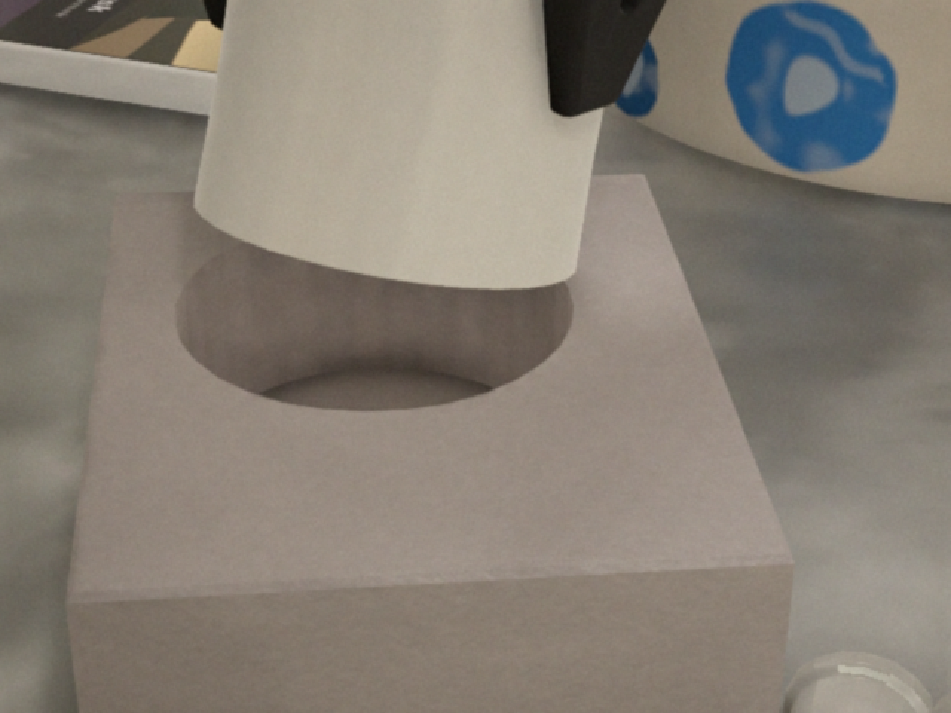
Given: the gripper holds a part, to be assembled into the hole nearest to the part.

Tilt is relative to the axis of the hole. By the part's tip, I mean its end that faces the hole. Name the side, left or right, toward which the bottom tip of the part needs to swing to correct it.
right

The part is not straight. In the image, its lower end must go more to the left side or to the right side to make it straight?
right

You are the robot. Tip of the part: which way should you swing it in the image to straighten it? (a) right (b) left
a

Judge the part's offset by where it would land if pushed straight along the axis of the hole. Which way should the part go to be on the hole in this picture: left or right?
left

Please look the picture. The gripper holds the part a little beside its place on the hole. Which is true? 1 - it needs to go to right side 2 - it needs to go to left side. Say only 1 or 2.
2

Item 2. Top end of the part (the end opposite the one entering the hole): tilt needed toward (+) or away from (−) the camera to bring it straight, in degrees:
15°

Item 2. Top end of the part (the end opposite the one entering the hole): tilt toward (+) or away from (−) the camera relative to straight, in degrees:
-15°

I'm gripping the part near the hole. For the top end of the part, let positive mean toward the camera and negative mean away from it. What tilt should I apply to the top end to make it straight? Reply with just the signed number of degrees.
15

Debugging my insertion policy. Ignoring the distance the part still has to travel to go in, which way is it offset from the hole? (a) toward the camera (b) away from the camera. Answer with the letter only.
b

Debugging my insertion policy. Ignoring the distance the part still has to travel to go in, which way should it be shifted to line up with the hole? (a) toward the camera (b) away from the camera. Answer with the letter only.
a
